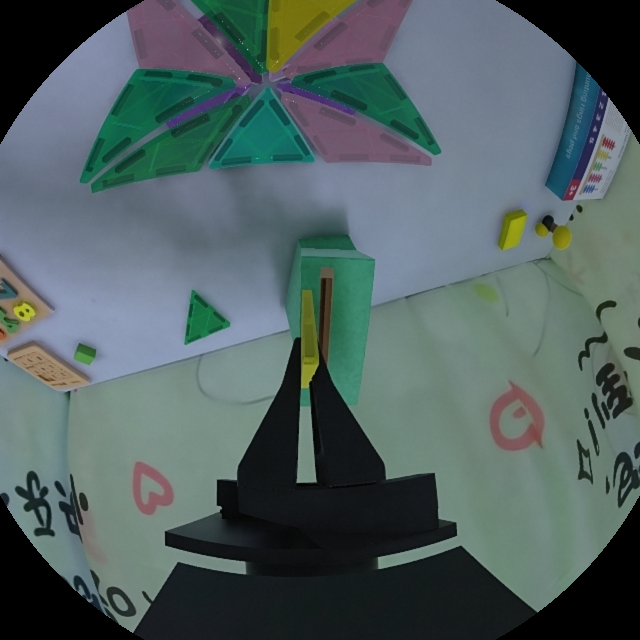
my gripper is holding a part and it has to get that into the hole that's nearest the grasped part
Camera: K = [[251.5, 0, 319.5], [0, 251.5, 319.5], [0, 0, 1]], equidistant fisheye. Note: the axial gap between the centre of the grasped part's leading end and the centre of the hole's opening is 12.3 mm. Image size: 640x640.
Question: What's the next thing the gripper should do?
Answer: Swing the part's tail end 3° toward the viewer, pivoting on its leading end. Shift the part 13.3 mm to the right and 1.0 mm toward the viewer. Then slide it straight in.
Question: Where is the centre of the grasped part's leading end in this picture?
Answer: x=305, y=342
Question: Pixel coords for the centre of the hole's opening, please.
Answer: x=324, y=330
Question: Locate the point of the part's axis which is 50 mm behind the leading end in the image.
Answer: x=306, y=395
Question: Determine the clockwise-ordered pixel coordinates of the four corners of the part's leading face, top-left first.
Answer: x=302, y=289, x=311, y=289, x=308, y=385, x=300, y=385
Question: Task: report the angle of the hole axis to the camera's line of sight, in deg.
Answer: 24°
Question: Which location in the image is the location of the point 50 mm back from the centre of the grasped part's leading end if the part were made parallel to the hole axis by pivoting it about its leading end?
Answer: x=307, y=390
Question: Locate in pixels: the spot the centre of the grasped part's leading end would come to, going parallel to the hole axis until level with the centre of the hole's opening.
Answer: x=305, y=334
